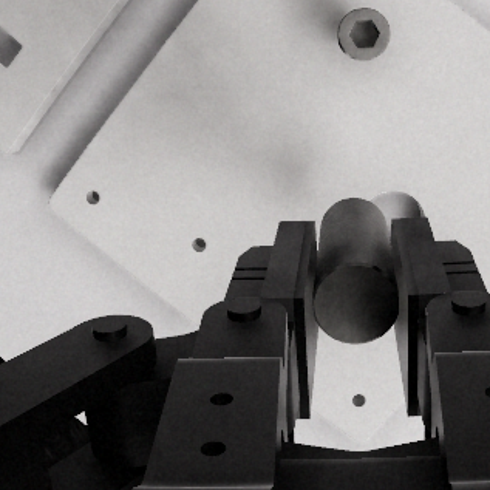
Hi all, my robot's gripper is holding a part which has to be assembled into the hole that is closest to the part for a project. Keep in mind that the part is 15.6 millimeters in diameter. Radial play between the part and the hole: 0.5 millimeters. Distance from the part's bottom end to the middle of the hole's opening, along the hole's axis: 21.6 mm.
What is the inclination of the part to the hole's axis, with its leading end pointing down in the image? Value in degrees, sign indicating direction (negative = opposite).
-6
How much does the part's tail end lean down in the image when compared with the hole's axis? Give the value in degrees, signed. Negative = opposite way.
6
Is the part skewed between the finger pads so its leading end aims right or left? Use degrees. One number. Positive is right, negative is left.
0
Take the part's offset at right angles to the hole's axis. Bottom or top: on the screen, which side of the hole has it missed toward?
top
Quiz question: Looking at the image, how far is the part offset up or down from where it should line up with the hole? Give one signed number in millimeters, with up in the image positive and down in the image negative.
+2 mm
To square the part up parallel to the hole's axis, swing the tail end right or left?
Right
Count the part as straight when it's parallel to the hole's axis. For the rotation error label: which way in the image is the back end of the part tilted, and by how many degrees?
Left, 2°
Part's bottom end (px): (353, 229)
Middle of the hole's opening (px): (393, 223)
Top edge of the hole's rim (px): (393, 191)
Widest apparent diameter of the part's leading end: 67 px
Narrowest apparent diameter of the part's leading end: 64 px
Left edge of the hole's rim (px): (360, 223)
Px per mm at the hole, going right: 3.8
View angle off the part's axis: 16°
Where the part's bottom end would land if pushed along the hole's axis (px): (350, 215)
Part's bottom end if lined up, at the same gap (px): (401, 238)
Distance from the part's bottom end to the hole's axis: 11 mm
